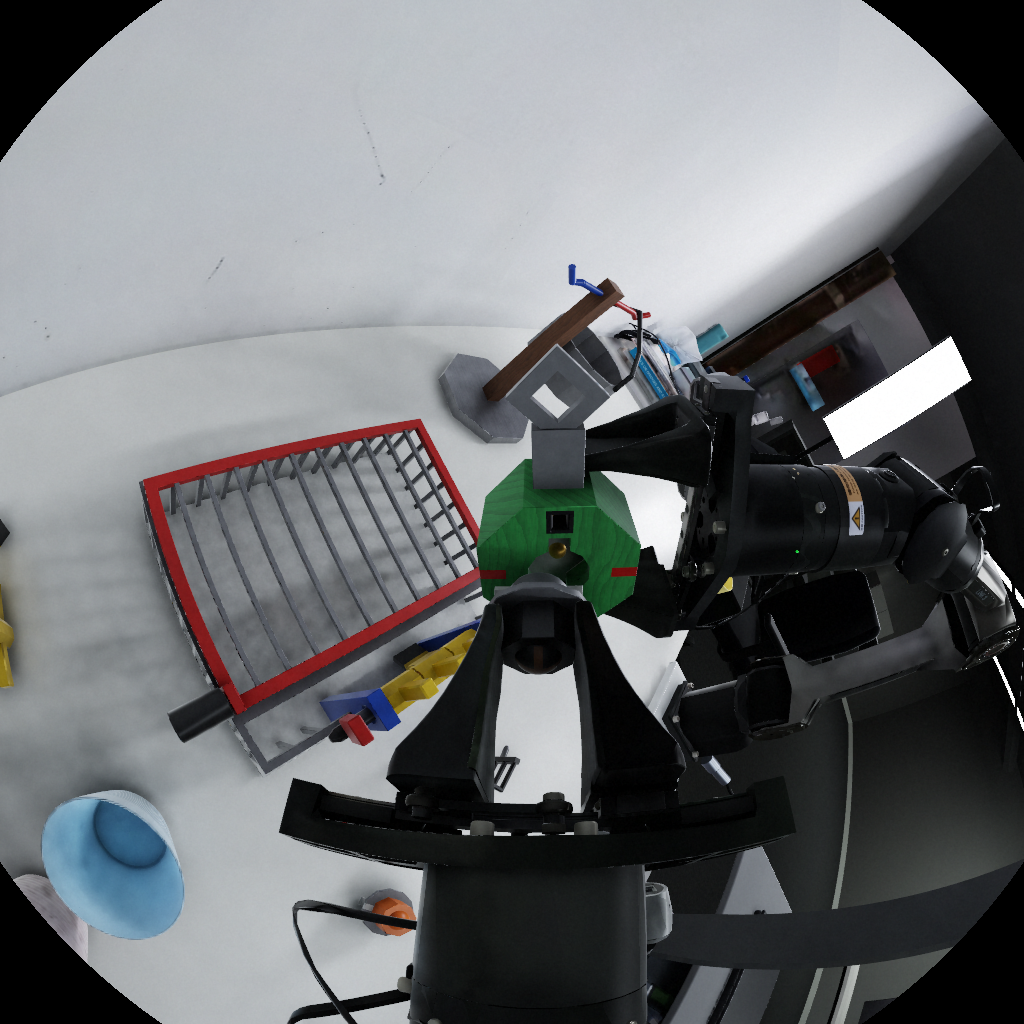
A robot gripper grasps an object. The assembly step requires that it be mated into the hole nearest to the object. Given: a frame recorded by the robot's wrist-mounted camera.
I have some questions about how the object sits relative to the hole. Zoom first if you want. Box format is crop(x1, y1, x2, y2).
crop(410, 480, 630, 700)
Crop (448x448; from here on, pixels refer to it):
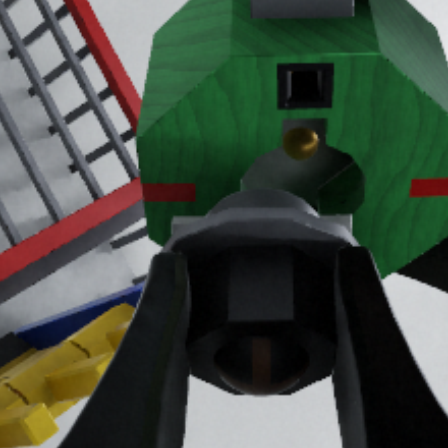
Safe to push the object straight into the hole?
Not yet. Swing the object's tail end 6° towards the camera, pivoting on its leading end. Move the object 8.6 mm right and 2.0 mm towards the camera. Then slide it straight in.
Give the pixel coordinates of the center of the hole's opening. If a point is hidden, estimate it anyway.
(303, 190)
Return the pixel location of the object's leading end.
(262, 222)
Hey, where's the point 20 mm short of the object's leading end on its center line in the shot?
(261, 305)
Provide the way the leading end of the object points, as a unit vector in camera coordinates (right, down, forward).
[0.04, -0.64, 0.77]
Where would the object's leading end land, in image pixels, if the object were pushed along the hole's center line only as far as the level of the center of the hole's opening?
(261, 198)
